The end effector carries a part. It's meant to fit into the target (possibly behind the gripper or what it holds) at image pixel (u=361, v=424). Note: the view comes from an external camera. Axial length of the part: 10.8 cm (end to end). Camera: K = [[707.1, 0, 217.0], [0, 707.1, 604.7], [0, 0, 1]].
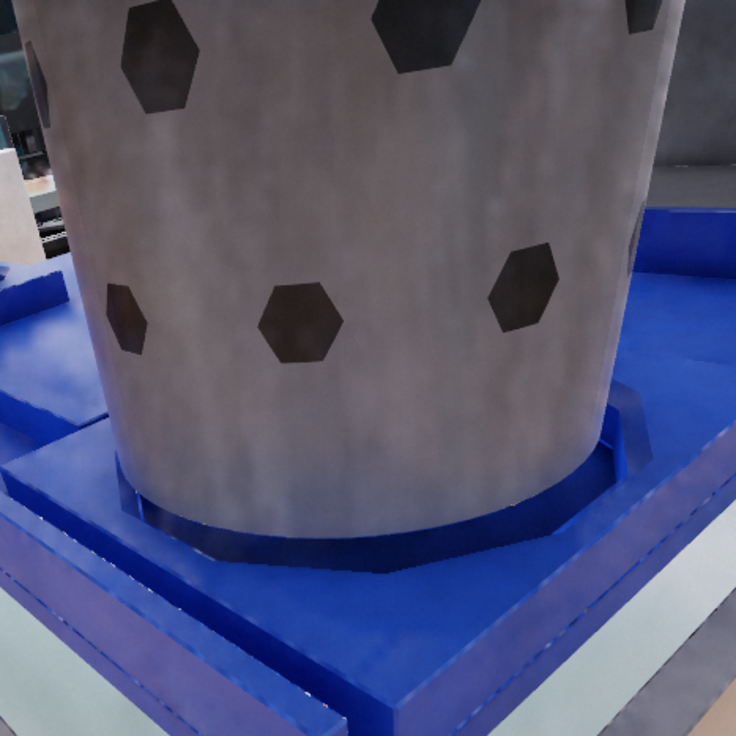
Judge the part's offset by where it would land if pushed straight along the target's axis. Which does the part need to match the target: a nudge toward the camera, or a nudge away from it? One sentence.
It needs a nudge away from the camera.
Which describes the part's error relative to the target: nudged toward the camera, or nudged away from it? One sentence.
It's nudged toward the camera.
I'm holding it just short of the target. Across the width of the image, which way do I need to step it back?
To the right.
